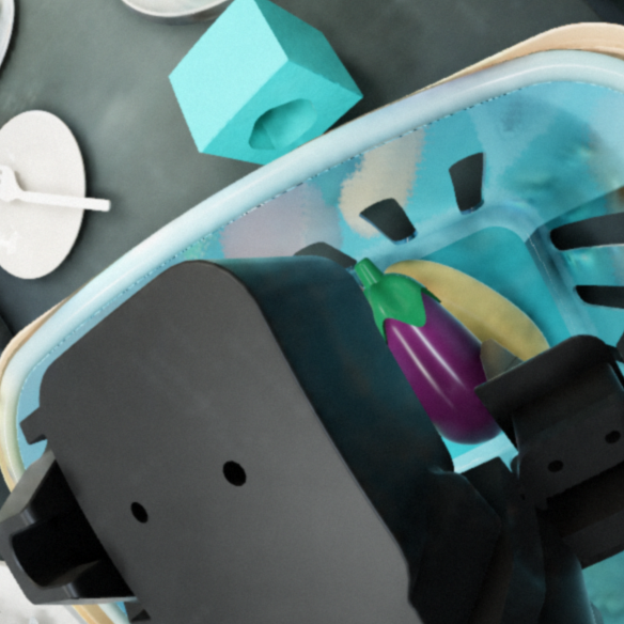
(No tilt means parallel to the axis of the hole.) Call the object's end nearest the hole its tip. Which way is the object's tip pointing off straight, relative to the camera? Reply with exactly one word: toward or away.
toward
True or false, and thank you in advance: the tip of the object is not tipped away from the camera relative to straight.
True
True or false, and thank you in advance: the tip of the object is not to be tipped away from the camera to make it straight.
False
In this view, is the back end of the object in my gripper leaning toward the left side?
No
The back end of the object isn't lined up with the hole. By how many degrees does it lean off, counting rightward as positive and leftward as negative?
+6°
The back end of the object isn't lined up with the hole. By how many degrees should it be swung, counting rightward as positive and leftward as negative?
-6°
